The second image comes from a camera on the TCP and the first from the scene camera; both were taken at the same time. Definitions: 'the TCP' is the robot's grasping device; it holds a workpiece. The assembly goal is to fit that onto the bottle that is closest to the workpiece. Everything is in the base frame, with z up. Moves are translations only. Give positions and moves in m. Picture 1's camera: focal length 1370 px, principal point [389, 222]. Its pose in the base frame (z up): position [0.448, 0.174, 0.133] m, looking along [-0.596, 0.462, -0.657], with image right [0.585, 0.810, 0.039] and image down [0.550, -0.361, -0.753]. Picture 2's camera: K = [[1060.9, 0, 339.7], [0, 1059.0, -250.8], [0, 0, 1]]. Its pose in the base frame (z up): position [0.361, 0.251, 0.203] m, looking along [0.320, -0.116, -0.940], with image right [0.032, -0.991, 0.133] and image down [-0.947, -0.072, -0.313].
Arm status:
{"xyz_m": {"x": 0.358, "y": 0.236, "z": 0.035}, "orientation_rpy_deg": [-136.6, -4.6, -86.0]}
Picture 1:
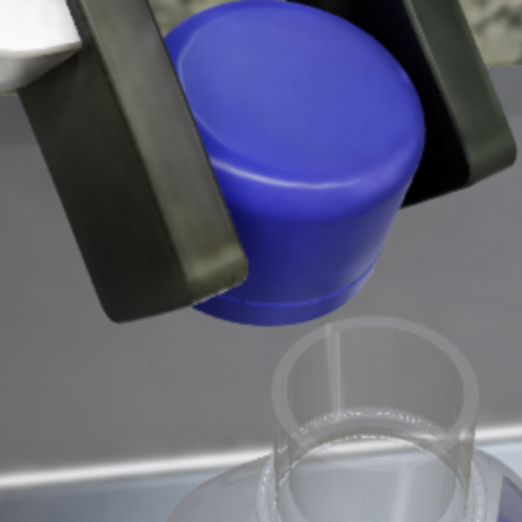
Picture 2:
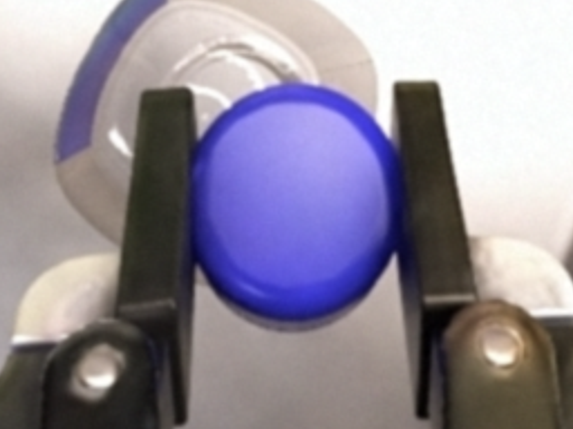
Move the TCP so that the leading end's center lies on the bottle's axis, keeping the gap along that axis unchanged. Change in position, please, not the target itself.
{"x": 0.014, "y": 0.008, "z": 0.000}

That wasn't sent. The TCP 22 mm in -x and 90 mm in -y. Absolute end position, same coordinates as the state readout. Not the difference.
{"x": 0.336, "y": 0.146, "z": 0.035}

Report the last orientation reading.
[-136.6, -4.6, -86.0]
